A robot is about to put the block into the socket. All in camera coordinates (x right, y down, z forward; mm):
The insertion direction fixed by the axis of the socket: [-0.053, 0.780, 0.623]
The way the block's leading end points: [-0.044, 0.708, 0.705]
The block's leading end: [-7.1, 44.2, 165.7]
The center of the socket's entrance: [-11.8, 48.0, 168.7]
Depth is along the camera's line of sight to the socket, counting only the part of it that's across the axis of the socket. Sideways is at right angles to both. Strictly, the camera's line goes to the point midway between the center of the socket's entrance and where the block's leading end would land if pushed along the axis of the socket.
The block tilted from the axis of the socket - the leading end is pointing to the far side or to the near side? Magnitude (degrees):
far side, 6 deg

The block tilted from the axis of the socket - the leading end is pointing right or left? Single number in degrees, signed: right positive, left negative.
1

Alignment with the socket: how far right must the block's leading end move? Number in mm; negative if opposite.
-5
